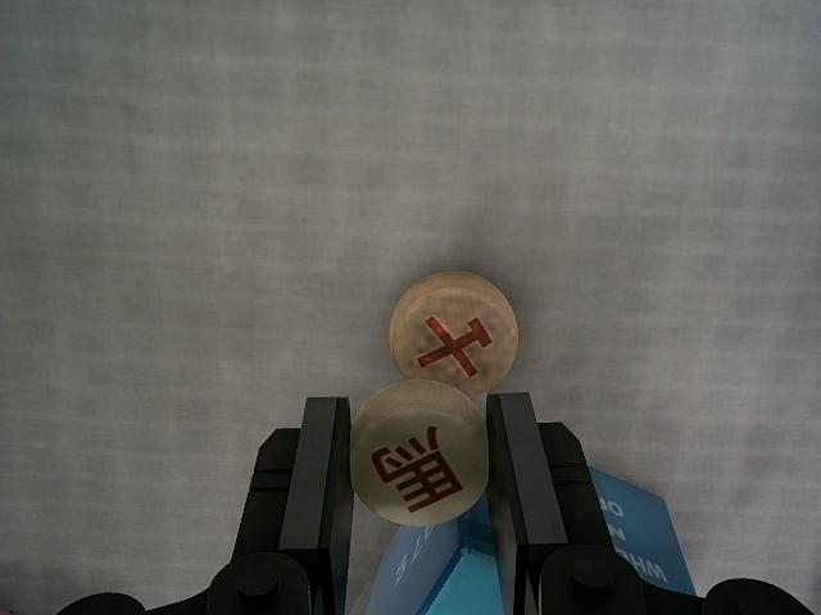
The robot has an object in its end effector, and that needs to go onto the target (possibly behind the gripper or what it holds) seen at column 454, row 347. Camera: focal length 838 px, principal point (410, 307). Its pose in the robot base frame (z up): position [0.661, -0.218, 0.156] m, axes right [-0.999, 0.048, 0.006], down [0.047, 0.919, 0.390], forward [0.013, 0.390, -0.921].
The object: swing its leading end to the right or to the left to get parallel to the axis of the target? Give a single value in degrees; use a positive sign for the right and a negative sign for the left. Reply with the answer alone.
0
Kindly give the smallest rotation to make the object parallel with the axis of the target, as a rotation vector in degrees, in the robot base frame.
[0, 0, 0]
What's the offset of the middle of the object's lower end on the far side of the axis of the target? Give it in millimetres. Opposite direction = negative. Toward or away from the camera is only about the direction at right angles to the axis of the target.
10
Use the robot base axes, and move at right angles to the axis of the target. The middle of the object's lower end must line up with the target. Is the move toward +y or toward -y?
-y
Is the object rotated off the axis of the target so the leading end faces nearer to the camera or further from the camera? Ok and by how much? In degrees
0°
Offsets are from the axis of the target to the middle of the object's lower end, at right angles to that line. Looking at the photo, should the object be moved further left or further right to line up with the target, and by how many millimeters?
Further right, 8 mm
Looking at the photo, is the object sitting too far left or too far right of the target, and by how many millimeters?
Too far left, 8 mm
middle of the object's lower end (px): (418, 436)
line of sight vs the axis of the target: 26°
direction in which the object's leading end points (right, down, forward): [-0.01, -0.39, 0.92]
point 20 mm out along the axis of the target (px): (461, 398)
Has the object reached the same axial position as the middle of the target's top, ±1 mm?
no
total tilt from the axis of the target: 0°
